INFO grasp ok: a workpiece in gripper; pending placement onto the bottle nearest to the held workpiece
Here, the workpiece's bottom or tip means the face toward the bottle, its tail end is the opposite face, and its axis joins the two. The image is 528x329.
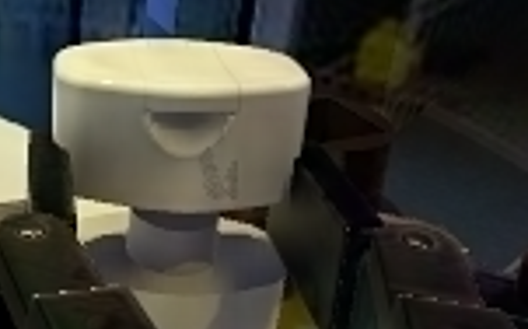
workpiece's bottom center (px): (170, 175)
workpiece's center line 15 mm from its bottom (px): (176, 103)
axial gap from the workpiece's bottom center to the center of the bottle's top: 9.1 mm
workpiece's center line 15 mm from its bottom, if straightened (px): (177, 104)
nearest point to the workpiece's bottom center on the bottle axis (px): (179, 166)
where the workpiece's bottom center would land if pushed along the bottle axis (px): (165, 215)
